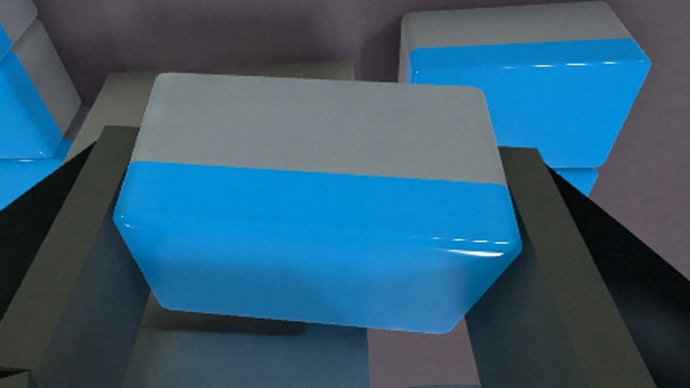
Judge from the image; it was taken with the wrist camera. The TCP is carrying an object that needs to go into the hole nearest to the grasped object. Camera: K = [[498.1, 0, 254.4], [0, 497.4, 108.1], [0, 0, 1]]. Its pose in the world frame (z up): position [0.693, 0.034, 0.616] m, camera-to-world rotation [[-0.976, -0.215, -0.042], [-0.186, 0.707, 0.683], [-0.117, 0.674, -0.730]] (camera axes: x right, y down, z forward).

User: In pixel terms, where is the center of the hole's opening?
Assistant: [184, 264]

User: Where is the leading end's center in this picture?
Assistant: [303, 253]

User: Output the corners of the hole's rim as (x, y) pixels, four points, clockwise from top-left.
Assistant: [94, 209], [310, 209], [305, 337], [45, 324]

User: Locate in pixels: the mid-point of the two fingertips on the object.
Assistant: [308, 184]

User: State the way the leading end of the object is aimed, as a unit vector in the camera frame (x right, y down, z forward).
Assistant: [0.04, 0.64, 0.77]

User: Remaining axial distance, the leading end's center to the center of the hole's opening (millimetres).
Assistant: 7.1 mm

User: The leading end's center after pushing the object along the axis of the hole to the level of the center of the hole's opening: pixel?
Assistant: [306, 272]

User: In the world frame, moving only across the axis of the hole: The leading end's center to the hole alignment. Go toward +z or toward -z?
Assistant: -z

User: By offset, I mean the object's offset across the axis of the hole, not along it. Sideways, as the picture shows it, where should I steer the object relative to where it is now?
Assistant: Further left

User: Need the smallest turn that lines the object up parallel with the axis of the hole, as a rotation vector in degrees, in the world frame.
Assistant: [7, 3, 7]

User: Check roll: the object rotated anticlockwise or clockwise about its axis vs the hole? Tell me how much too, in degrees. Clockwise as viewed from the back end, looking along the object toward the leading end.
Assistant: 0°

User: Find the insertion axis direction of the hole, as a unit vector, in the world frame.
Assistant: [-0.34, 0.94, 0.00]

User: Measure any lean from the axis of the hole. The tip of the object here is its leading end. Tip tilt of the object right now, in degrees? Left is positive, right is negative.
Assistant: +4°

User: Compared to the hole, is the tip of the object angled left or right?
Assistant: Left.

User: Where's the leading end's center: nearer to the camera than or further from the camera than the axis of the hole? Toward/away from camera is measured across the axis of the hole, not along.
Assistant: Nearer

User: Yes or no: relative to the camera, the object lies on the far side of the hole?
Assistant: No

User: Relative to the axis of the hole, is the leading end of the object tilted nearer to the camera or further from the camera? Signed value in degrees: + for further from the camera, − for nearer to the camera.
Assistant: 10
